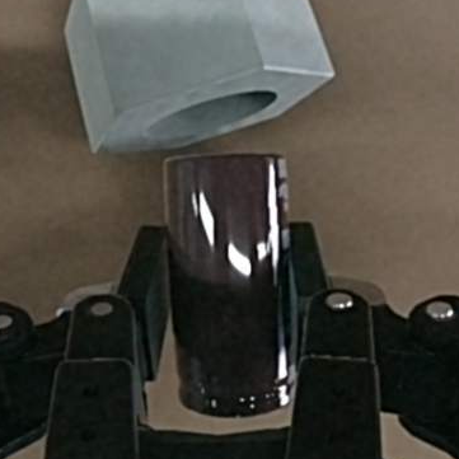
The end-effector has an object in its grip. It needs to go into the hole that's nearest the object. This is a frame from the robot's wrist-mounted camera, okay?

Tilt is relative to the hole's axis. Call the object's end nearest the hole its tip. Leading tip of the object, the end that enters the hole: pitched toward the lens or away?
Toward the lens
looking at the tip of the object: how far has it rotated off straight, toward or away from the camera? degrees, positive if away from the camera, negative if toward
-5.3°
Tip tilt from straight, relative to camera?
5.3° toward the camera.
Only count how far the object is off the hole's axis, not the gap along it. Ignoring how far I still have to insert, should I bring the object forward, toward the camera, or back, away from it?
I should bring it forward.
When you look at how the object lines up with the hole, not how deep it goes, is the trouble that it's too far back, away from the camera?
Yes
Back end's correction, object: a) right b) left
a
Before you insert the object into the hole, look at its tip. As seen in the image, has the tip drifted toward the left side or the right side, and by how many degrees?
The right side, 14.1 degrees
